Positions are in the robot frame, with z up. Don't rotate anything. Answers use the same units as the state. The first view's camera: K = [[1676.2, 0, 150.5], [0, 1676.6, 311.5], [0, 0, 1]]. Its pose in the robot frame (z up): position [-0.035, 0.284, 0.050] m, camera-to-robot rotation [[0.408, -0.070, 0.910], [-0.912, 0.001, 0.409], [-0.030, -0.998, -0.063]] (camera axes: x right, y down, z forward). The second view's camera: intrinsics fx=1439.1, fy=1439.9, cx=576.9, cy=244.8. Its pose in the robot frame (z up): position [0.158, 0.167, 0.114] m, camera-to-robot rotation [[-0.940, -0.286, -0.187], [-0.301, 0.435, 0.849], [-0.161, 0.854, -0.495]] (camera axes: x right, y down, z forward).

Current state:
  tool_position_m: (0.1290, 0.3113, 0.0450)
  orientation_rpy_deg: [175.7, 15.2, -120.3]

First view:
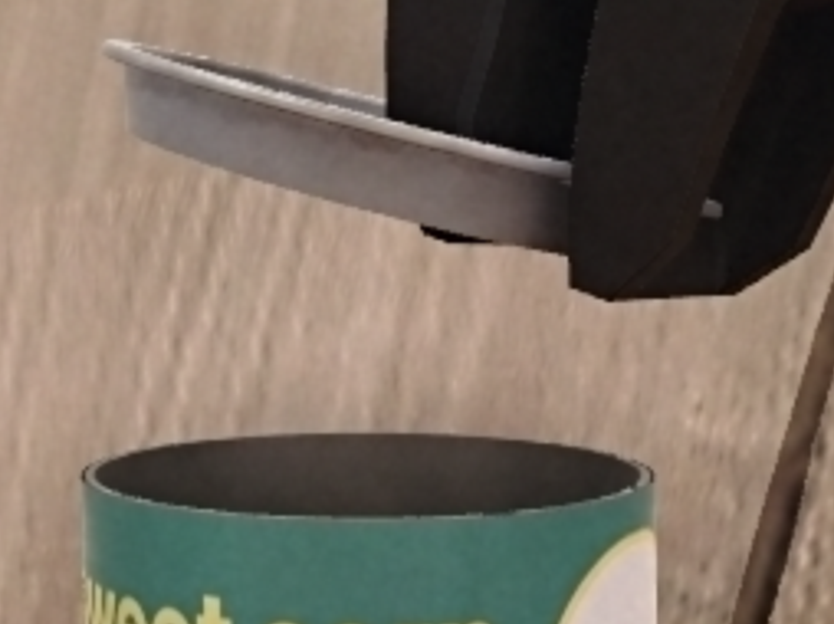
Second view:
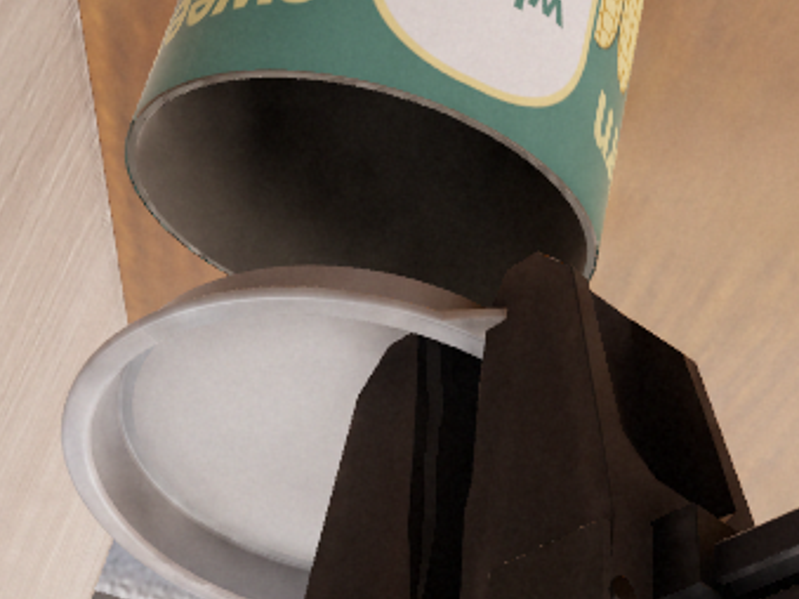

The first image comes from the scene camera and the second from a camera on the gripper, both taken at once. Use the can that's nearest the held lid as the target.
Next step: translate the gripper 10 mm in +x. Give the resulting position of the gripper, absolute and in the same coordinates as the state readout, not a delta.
(0.1390, 0.3113, 0.0450)
